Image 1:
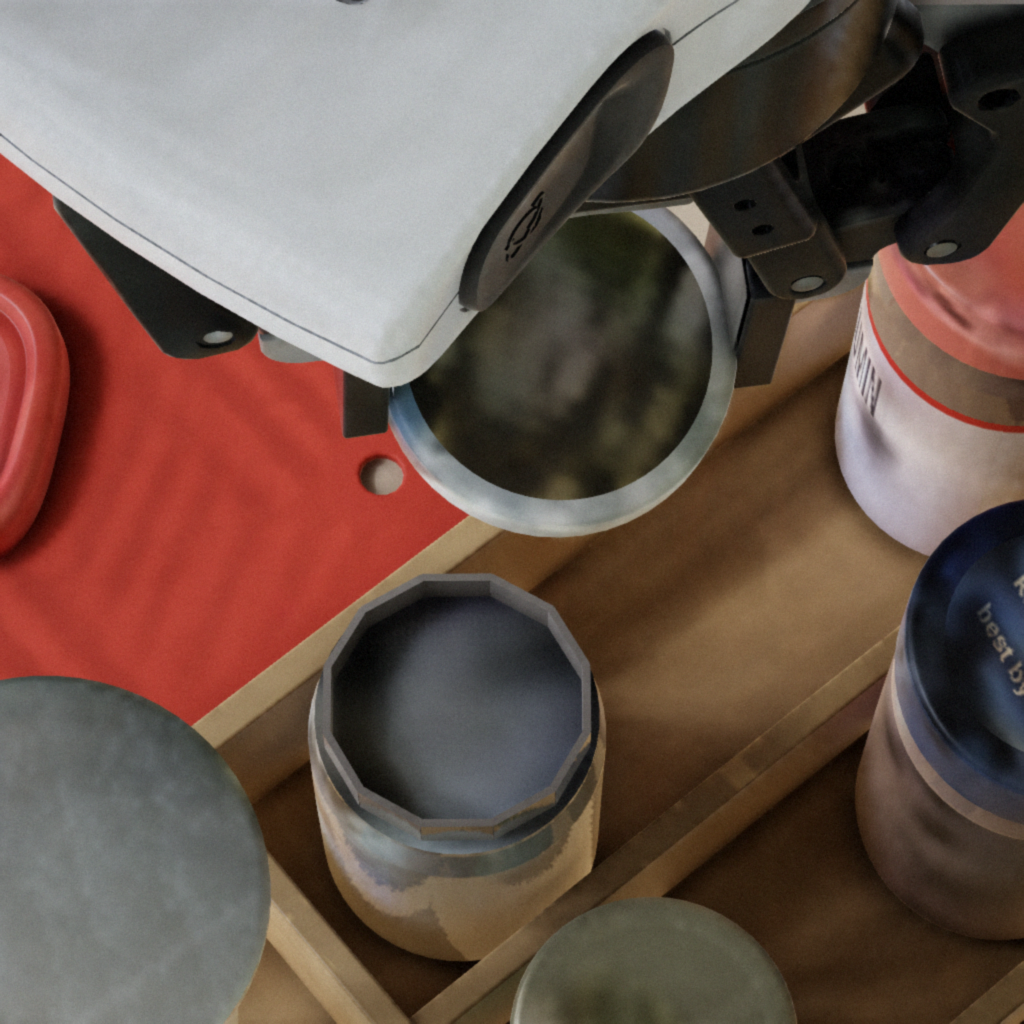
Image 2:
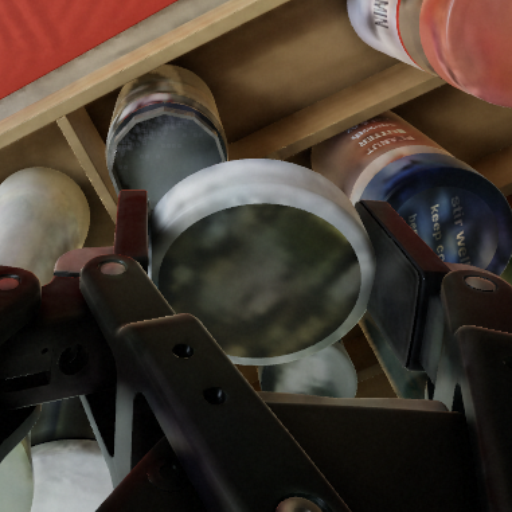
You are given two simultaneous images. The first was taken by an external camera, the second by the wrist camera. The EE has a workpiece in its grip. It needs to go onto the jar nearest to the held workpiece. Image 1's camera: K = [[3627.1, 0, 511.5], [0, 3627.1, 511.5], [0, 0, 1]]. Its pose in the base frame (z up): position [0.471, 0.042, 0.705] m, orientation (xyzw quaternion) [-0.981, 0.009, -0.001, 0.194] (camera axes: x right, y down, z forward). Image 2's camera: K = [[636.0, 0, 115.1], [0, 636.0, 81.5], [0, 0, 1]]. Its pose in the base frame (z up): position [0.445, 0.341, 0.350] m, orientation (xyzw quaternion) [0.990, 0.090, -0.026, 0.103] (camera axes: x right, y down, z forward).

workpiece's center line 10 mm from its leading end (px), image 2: (256, 279)
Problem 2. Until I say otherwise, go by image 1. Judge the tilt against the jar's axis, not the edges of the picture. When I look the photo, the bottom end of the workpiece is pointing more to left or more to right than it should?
left
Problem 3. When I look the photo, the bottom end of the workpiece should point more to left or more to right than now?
right
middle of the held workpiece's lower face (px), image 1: (552, 360)
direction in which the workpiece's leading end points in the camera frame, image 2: [0.07, -0.43, 0.90]
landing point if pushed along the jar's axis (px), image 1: (547, 601)
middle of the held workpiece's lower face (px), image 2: (250, 250)
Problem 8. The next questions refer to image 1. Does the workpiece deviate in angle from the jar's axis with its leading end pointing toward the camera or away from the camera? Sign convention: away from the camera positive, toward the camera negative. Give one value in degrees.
+14
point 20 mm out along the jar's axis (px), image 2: (167, 185)
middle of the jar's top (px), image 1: (456, 698)
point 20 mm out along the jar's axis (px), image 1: (454, 659)
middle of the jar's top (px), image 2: (167, 168)
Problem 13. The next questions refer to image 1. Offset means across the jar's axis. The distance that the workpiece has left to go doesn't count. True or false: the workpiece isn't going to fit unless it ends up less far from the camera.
True
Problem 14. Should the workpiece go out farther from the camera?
No
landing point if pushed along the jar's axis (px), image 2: (215, 134)
